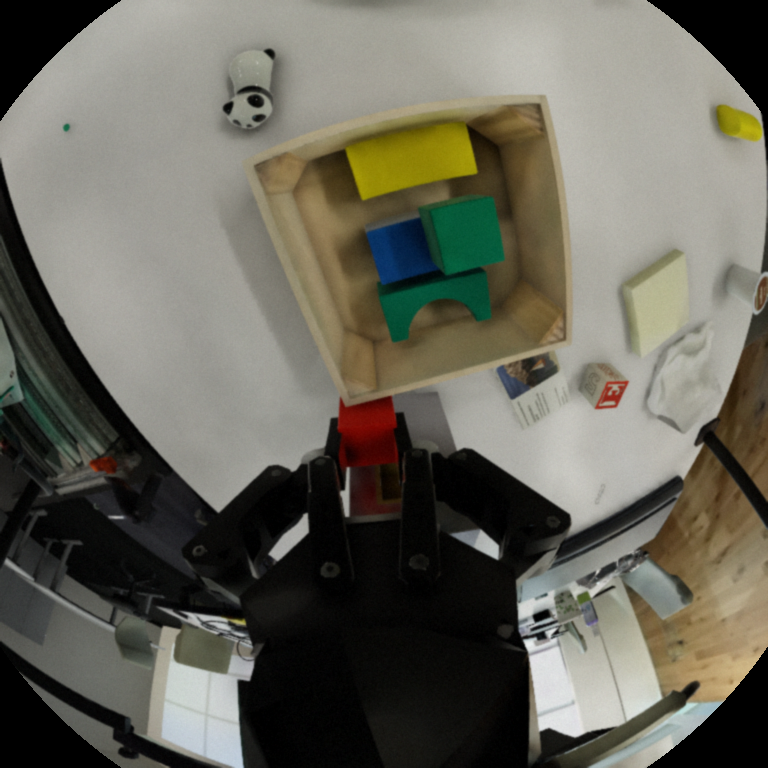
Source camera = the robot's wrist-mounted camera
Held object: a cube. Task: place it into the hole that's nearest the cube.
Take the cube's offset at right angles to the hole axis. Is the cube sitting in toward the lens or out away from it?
out
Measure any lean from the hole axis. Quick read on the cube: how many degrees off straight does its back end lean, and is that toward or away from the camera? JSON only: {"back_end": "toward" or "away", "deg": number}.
{"back_end": "away", "deg": 5}
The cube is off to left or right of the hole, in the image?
Left
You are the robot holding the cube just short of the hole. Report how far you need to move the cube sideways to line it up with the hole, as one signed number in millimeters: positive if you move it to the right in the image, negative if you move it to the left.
+19.6 mm
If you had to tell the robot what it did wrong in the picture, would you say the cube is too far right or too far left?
I'd say it's too far left.
